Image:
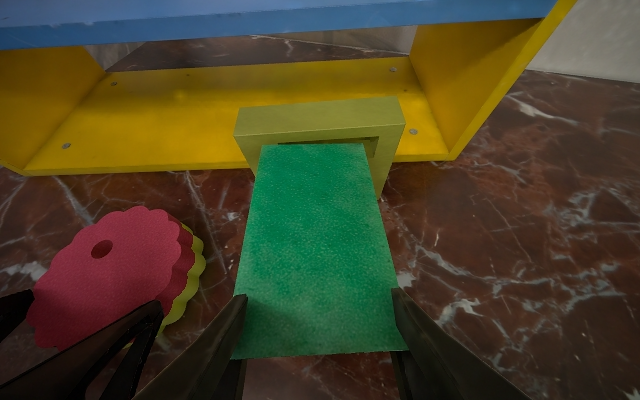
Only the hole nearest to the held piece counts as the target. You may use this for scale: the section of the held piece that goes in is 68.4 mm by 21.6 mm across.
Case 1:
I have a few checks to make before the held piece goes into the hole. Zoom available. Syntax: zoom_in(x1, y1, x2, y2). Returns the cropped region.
zoom_in(140, 110, 430, 400)
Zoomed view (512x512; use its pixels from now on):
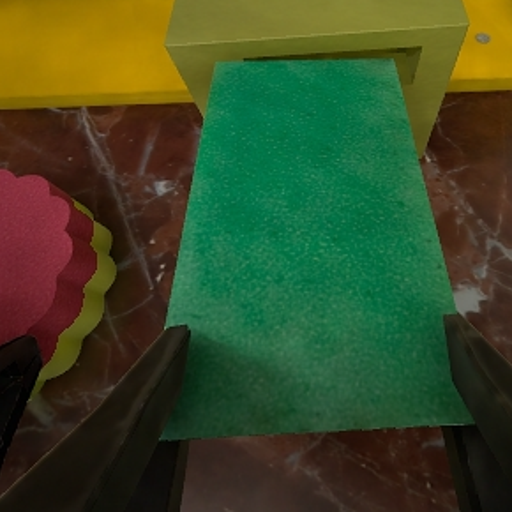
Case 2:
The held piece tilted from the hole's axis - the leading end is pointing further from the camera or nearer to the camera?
Further
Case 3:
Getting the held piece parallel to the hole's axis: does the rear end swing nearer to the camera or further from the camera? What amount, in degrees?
7° further
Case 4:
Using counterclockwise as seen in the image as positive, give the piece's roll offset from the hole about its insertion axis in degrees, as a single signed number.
-4
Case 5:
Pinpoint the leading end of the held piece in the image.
(305, 80)
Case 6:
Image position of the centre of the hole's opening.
(332, 72)
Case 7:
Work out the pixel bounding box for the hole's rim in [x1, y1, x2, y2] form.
[242, 45, 422, 95]
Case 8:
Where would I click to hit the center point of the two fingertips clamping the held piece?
(313, 325)
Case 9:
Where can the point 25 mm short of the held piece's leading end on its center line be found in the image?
(307, 126)
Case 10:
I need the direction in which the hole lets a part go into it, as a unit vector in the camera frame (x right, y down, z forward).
[-0.03, -0.86, 0.50]
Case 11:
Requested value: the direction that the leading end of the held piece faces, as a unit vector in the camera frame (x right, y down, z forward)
[-0.04, -0.80, 0.60]
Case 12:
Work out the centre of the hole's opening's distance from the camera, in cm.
16.0 cm
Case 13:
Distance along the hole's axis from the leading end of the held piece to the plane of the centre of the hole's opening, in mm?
3.8 mm
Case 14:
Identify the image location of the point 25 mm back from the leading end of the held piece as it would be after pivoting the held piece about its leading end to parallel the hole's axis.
(307, 131)
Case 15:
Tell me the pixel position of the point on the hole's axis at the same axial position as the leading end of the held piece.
(333, 79)
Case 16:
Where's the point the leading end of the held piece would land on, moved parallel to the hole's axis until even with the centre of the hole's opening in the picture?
(305, 73)
